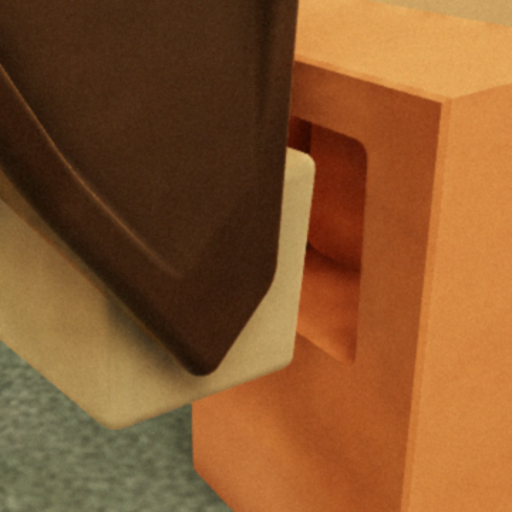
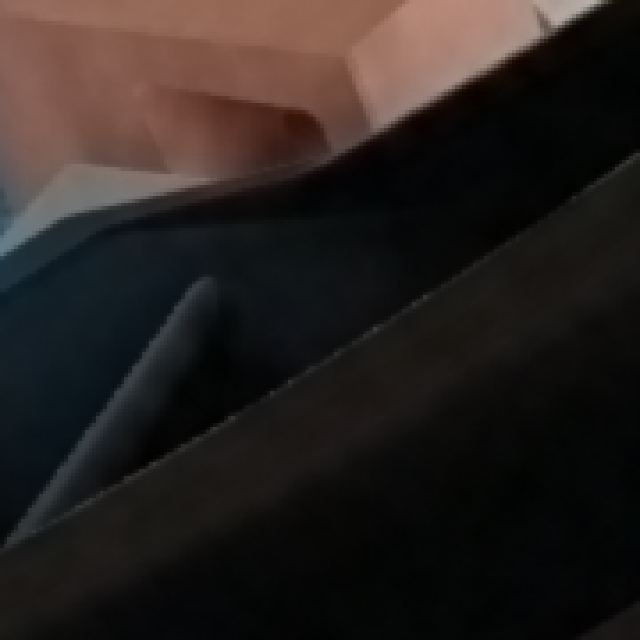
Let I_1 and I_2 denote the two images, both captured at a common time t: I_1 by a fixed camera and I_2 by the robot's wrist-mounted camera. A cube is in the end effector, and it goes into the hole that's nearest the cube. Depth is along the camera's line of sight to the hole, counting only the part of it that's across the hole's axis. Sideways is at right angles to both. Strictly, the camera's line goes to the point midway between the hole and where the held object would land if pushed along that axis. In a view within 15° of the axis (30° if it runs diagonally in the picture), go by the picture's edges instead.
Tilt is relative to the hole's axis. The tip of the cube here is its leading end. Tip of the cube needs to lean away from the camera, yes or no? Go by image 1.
No
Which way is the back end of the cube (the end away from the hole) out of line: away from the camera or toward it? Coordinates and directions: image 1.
Toward it
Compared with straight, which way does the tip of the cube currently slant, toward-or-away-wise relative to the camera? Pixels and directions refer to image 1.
Away from the camera
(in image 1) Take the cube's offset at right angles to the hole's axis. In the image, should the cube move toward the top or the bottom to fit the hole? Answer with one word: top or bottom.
bottom
